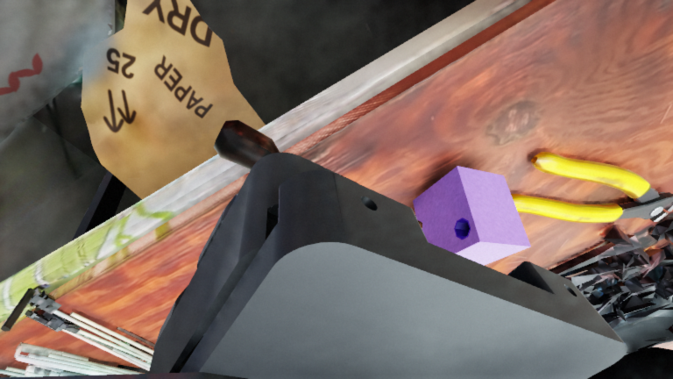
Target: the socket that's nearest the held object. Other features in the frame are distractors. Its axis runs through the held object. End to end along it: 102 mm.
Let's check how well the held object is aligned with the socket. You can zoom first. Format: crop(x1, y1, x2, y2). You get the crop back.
crop(390, 170, 490, 270)
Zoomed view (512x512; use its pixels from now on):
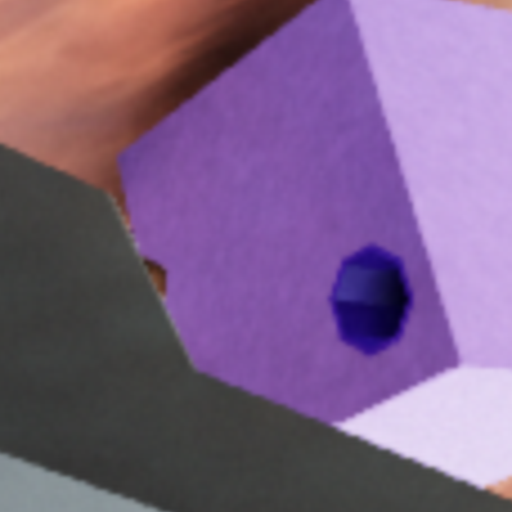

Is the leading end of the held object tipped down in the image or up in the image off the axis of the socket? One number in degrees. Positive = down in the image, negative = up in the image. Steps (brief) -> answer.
Leading end at [141, 296]
10 mm back along its center line: [59, 257]
If it were straight, that would be at [56, 287]
The difference has a component of 30.0 px up in the image
At about 10.49 px/mm, that's 30.0 / 10.49 = 2.9 mm
Its back end leans asin(2.9 / 10) = 17° that way, so its leading end points down in the image
So: 17

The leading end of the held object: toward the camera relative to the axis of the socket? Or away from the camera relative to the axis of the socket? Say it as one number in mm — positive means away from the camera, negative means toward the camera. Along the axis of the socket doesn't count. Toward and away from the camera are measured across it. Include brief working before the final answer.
Leading end at [141, 296], socket at [370, 299]
Gap along the axis ≈ 28.4 mm
Pushed straight in, it lands at [365, 321]
Its miss has a component of 3.7 px away from the camera
Scale that way ≈ 7.16 px/mm
Offset = 3.7 / 7.16 = 0.5 mm
So: 0.5
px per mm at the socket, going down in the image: 9.7
